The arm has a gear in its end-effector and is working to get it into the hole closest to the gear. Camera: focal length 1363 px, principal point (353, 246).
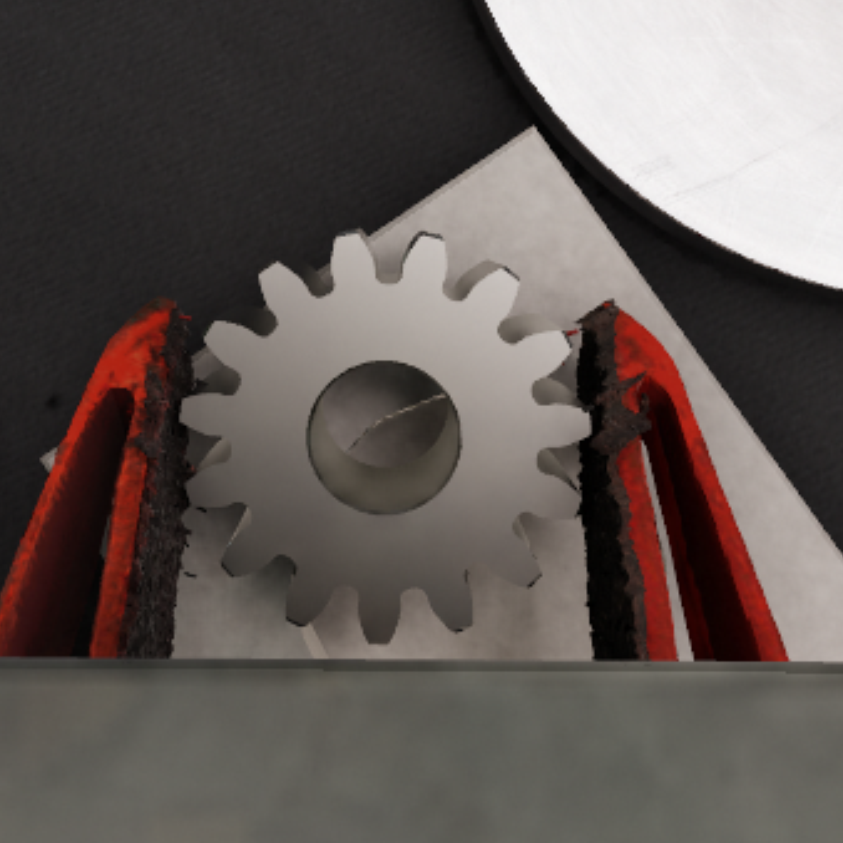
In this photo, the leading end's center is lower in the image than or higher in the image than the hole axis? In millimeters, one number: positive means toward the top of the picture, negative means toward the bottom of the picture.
+20.8

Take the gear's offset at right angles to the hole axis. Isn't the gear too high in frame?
Yes

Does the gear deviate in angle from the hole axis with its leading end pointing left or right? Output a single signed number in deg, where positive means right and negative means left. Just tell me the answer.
+1

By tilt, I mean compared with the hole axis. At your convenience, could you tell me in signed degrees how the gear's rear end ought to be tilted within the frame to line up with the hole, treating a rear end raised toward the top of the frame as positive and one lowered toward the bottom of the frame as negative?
+10°
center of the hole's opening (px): (480, 577)
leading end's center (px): (385, 403)
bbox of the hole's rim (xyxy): [296, 393, 666, 772]
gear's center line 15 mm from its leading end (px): (384, 422)
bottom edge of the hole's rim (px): (482, 772)
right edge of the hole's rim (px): (667, 578)
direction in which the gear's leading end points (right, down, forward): [0.03, -0.02, 1.00]
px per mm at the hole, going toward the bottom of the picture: 8.4
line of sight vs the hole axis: 7°
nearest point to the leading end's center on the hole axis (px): (483, 582)
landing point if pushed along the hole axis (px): (385, 405)
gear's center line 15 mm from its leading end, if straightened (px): (385, 399)
